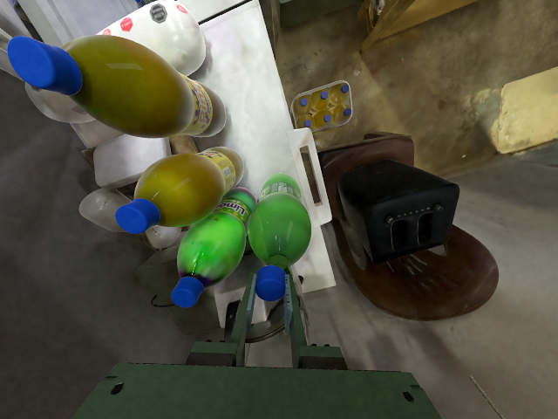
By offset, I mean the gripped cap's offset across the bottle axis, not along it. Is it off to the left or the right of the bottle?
left
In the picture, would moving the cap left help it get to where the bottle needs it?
No
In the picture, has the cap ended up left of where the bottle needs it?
Yes
